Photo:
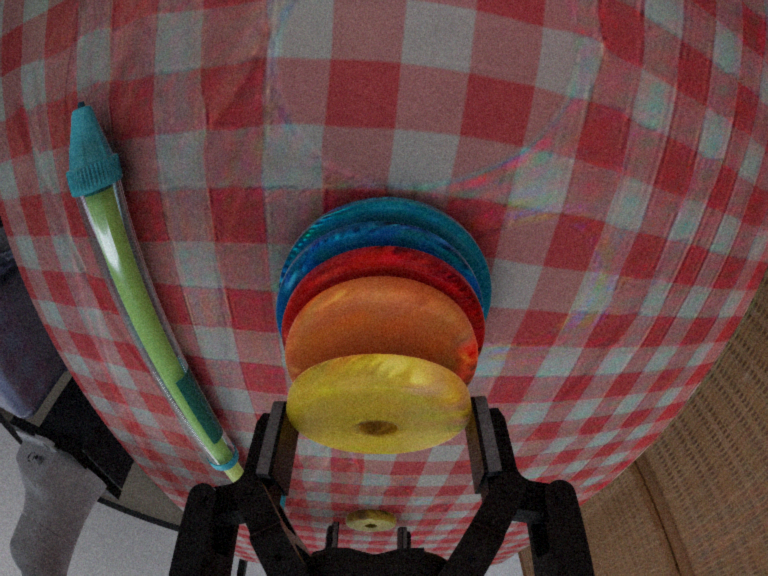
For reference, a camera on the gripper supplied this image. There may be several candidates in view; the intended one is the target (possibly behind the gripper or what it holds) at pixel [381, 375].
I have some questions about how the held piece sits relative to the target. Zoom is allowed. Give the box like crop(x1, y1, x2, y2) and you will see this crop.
crop(190, 210, 530, 550)
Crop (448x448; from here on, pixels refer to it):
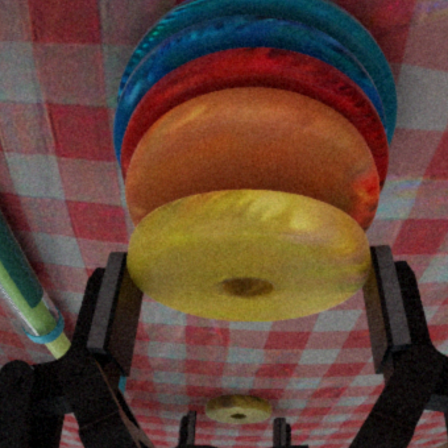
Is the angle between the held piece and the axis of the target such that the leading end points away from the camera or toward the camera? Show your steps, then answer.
If it were straight, the held piece would be seen about 52° from end-on
It's seen about 63° from end-on
Its rear end leans 63 - 52 = 11° away from the camera, so its leading end points toward the camera
So: toward
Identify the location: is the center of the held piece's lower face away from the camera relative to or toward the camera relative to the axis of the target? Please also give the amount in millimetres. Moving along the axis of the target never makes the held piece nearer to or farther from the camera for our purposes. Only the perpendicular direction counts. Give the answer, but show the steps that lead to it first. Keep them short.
Leading end at (249, 249), target at (252, 218)
Gap along the axis ≈ 8.8 mm
Pushed straight on, it lands at (249, 229)
Its miss has a component of 11.6 px away from the camera
Scale that way ≈ 1.94 px/mm
Offset = 11.6 / 1.94 = 6.0 mm
So: 6.0 mm away
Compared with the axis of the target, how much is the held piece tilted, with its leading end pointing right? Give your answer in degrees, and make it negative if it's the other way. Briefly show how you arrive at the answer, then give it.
Leading end at (249, 249)
10 mm back along its center line: (248, 276)
If it were straight, that would be at (249, 273)
The difference has a component of 0.4 px left
At about 3.16 px/mm, that's 0.4 / 3.16 = 0.1 mm
Its rear end leans asin(0.1 / 10) = 1° that way, so its leading end points right
So: 1
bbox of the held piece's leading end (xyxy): [135, 185, 362, 290]
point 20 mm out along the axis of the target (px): (253, 265)
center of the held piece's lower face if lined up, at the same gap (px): (252, 237)
